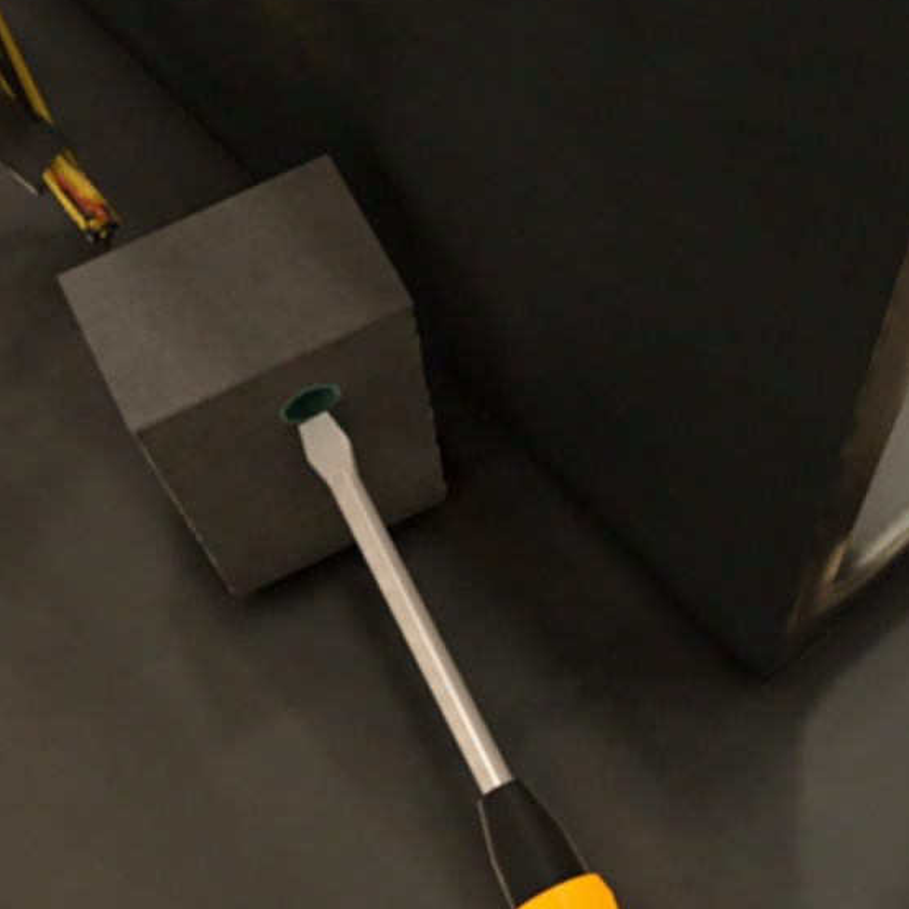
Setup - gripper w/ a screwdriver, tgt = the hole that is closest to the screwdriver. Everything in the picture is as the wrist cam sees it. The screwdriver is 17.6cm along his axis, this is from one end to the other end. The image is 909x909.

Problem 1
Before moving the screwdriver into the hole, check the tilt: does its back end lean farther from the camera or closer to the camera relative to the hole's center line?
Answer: Closer

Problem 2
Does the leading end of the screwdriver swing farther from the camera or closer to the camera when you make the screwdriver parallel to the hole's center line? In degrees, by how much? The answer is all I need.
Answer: 2° closer

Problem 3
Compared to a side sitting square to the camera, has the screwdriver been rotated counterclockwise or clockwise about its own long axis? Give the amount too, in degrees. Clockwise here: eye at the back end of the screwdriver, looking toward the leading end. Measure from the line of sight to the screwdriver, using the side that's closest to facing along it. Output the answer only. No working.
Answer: 2° counterclockwise

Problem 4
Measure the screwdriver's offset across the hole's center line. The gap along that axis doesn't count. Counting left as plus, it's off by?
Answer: 1 mm

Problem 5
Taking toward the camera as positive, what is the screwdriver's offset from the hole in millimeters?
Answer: -2 mm

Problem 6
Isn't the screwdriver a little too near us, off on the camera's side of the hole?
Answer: No

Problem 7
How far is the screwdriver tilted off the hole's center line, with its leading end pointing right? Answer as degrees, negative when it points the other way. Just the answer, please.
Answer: 1
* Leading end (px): (313,420)
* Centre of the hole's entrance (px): (310,403)
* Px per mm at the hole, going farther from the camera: 3.7
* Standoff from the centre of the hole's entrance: 2 mm
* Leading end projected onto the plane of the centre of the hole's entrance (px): (308,411)
